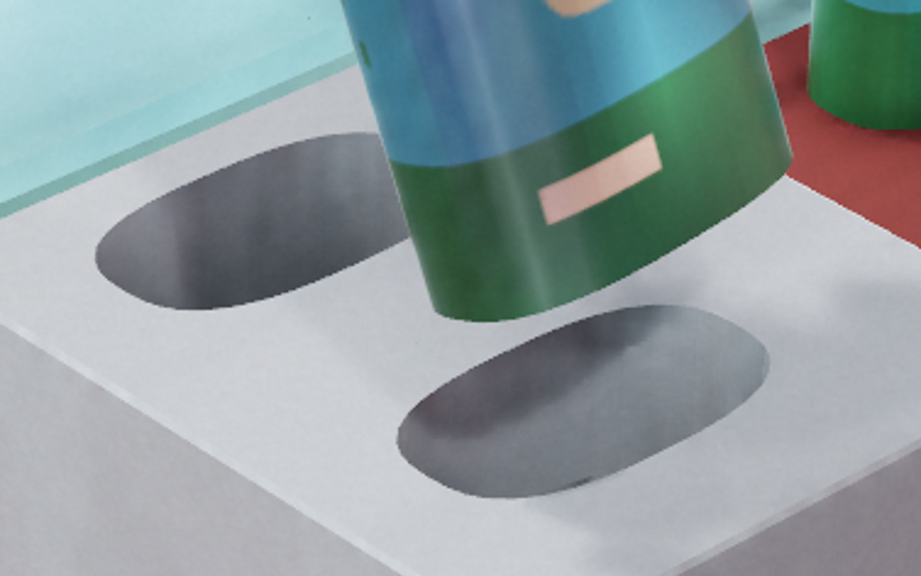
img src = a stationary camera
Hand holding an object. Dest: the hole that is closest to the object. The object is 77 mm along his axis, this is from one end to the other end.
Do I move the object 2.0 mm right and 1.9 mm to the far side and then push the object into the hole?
Not yet. That move goes the wrong way. Swing the object's back end 17.3° right and 10.5° to the near side, pivoting on its lower end. Shift the object 2.0 mm left and 1.9 mm to the far side. Then slide it straight in.
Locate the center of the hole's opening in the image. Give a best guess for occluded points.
x=585, y=399
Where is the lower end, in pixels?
x=614, y=229
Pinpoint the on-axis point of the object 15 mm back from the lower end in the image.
x=570, y=79
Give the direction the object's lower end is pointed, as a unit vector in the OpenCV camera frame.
[0.25, 0.88, 0.40]
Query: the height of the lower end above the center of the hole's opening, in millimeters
19.7
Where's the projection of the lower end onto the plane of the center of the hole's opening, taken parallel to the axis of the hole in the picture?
x=606, y=411
